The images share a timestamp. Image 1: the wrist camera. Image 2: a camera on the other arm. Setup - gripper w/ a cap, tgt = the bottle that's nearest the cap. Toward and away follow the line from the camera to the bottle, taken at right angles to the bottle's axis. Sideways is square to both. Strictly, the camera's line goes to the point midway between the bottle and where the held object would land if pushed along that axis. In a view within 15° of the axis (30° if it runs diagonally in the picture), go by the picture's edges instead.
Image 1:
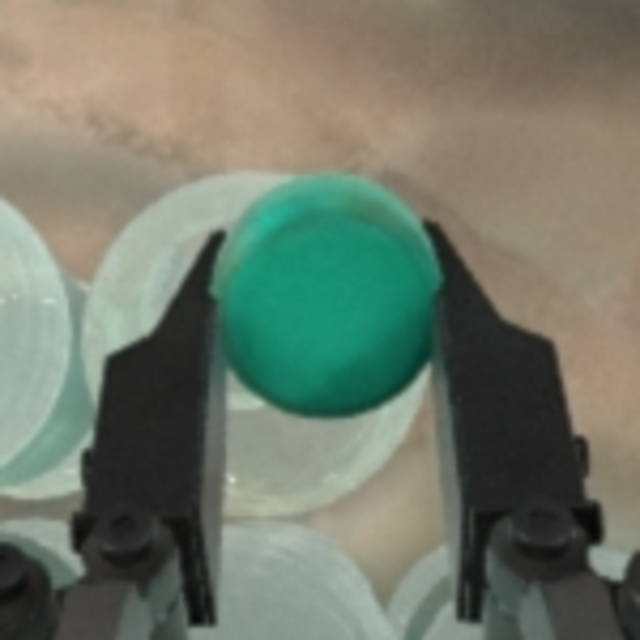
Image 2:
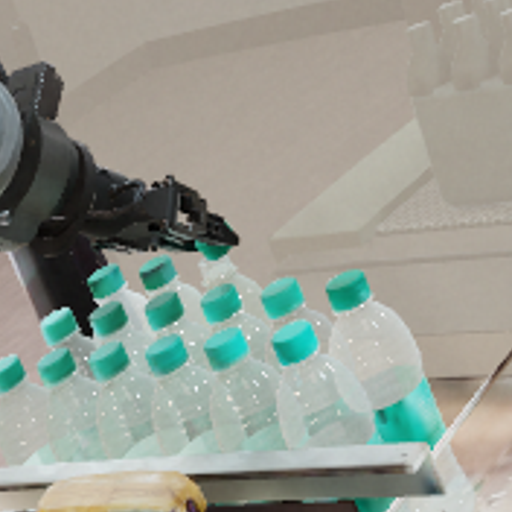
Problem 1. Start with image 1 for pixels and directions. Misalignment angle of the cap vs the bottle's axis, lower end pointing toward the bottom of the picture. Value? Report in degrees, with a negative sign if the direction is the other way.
-23
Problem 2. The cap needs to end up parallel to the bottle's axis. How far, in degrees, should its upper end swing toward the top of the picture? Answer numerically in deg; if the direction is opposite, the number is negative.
23
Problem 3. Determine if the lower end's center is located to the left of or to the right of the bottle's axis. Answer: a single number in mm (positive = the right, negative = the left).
13.6
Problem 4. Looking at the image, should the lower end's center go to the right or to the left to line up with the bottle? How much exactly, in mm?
Left, 13.6 mm
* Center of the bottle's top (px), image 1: (233, 294)
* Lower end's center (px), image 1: (325, 281)
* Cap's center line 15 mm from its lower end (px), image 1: (326, 308)
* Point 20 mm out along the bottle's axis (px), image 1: (223, 271)
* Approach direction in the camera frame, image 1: [0.10, 0.14, 0.99]
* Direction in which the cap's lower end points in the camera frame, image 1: [0.10, -0.26, 0.96]
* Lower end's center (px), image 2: (220, 245)
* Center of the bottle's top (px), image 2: (212, 257)
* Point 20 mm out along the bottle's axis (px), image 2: (203, 235)
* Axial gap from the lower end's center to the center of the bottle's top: 8.7 mm
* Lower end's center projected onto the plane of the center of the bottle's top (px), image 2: (224, 255)
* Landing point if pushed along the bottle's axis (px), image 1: (325, 291)
